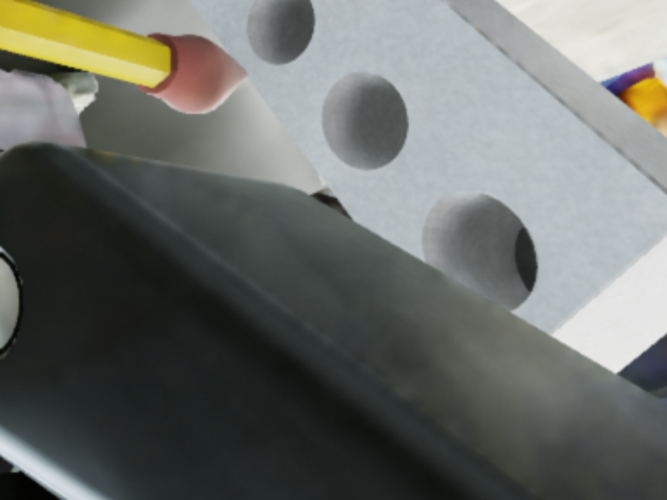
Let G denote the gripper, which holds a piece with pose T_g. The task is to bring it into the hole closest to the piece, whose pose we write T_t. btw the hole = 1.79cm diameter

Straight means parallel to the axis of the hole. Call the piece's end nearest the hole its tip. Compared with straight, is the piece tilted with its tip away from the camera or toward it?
It's tilted with its tip away from the camera.
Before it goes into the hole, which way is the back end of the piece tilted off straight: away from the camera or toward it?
The back end is tilted 8.6° toward the camera.
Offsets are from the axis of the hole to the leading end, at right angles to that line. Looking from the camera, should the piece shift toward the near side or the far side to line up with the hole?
Near side
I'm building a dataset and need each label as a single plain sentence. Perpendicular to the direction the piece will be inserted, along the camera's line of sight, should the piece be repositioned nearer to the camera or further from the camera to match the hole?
It should be repositioned nearer to the camera.
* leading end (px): (232,85)
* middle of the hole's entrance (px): (362,119)
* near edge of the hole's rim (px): (407,131)
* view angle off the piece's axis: 34.4°
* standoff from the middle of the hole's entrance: 3.28 cm
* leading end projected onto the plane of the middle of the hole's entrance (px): (353,115)
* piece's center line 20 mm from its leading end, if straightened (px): (144,63)
